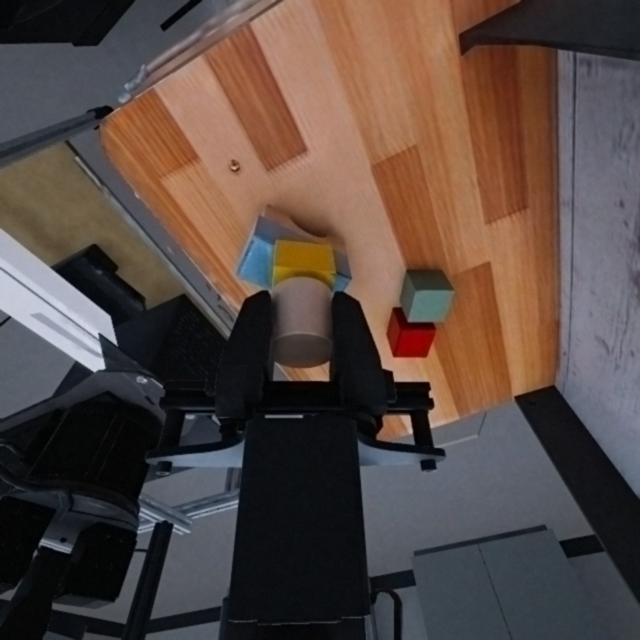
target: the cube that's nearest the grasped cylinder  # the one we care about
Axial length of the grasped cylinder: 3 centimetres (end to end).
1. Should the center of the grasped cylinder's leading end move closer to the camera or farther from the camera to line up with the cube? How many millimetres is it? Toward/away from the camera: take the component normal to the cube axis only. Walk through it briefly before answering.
Leading end at x=301, y=296, cube at x=301, y=295
Gap along the axis ≈ 5.4 mm
Pushed straight on, it lands at x=301, y=290
Its miss has a component of 5.4 px closer to the camera
Scale that way ≈ 1.7 px/mm
Offset = 5.4 / 1.7 = 3.2 mm
Answer: 3.2 mm farther
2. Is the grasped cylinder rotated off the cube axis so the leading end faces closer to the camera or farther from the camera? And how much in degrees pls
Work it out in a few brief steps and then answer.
If it were straight, the grasped cylinder would be seen about 36° from end-on
It's seen about 50° from end-on
Its tail end leans 50 - 36 = 14° farther from the camera, so its leading end points closer to the camera
Answer: 14° closer
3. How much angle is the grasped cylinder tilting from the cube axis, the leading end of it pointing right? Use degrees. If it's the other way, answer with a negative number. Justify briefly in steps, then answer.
Leading end at x=301, y=296
30 mm back along its center line: x=300, y=351
If it were straight, that would be at x=302, y=340
The difference has a component of 1.6 px left
At about 2.45 px/mm, that's 1.6 / 2.45 = 0.7 mm
Its tail end leans asin(0.7 / 30) = 1° that way, so its leading end points right
Answer: 1
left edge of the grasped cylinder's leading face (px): x=270, y=296
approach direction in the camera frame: [-0.05, -0.64, 0.77]
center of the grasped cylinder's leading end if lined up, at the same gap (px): x=302, y=302
